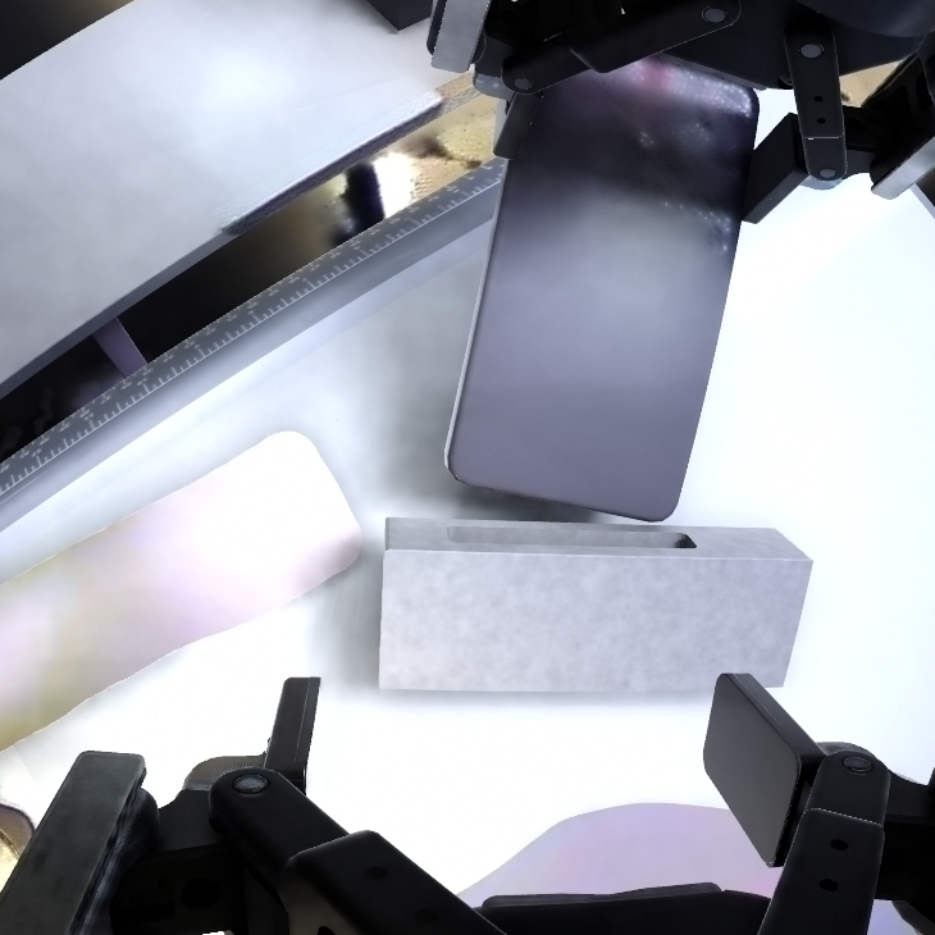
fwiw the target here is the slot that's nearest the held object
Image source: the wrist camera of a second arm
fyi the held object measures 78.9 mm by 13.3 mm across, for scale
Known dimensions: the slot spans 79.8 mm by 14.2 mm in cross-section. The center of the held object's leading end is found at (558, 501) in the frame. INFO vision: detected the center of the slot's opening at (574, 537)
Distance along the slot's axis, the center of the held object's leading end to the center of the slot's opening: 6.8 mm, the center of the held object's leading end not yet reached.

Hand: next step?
Tilt the held object's tail end 8° left and 7° closer to the camera, pivoting on its leading end. Shift the held object 6 mm right and 14 mm closer to the camera. Then push it straight in.

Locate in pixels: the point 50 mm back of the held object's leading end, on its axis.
(593, 350)

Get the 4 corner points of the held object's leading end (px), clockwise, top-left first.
(449, 476), (651, 516), (663, 526), (453, 484)

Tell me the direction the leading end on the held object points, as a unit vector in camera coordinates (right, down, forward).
[-0.19, 0.96, 0.22]

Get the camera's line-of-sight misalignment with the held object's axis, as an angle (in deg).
80°

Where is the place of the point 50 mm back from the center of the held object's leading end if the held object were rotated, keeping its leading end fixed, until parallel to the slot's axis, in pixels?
(571, 348)

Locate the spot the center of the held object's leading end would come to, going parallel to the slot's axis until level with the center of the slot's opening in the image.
(555, 521)
